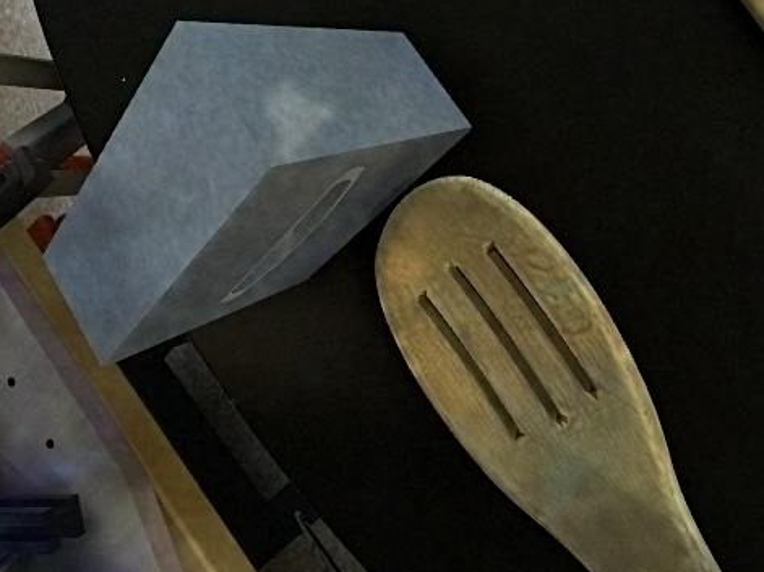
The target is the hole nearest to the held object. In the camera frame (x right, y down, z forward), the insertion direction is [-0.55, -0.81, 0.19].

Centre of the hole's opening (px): [293, 239]
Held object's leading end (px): [403, 198]
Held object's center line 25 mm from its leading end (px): [454, 273]
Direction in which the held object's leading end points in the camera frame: [-0.53, -0.79, 0.32]

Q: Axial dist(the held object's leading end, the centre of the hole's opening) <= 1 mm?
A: No
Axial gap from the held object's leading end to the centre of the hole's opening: 8 mm
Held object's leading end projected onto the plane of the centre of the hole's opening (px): [387, 175]

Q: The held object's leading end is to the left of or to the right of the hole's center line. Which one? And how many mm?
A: 32 mm right

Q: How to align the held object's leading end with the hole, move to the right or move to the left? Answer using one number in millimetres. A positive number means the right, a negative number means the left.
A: -32

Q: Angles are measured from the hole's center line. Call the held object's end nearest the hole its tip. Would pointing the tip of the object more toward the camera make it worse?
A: No

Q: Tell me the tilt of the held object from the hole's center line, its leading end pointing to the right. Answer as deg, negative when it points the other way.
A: 1

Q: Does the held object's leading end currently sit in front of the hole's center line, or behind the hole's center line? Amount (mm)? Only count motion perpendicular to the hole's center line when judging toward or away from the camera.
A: 2 mm in front
